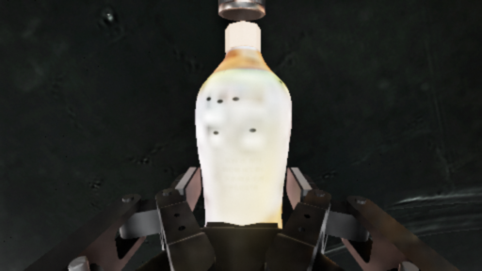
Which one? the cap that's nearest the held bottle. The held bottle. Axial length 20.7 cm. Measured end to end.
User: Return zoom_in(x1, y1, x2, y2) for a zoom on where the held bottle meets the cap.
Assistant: zoom_in(130, 0, 320, 190)
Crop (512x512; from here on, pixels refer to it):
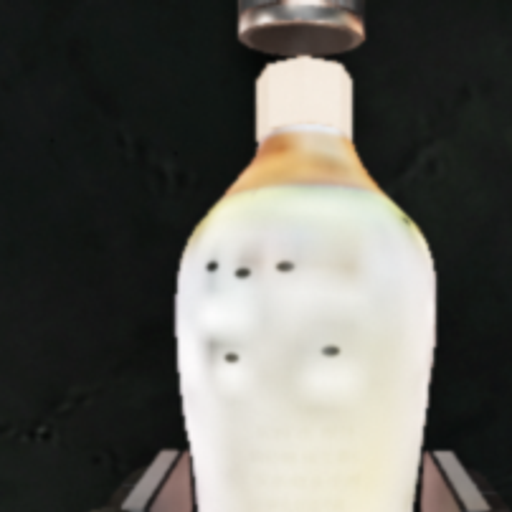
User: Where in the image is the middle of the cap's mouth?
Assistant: (301, 39)
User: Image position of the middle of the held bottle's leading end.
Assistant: (304, 81)
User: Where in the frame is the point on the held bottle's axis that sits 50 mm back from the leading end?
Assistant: (304, 271)
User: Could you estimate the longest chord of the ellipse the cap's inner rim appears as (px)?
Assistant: 105 px
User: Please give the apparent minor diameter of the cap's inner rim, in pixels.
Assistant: 29 px
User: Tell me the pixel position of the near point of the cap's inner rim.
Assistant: (301, 23)
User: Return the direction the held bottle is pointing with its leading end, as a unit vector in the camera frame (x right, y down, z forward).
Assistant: [0.00, -1.00, -0.06]
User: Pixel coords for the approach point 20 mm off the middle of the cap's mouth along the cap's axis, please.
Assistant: (299, 126)
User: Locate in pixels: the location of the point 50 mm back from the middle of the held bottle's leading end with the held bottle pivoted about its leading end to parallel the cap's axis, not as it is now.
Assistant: (301, 271)
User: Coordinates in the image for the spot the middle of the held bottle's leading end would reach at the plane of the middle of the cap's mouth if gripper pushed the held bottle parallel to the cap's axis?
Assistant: (305, 44)
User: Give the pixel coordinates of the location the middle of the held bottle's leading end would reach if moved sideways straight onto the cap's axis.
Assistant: (300, 77)
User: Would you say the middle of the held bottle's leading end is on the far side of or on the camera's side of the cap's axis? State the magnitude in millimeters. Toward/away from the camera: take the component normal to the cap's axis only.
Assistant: Unclear from this view: somewhere between 4.0 mm to the camera's side and 6.0 mm to the far side. A closer look or another angle would help.
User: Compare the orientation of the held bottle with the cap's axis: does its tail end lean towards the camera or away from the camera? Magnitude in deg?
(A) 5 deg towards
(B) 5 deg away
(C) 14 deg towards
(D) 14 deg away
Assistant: C
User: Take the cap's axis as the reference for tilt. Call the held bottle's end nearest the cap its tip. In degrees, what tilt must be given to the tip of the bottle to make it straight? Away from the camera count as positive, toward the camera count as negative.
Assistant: -14°
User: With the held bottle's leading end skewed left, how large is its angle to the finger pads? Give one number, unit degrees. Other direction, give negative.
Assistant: 0
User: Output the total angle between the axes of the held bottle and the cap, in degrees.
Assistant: 14 deg
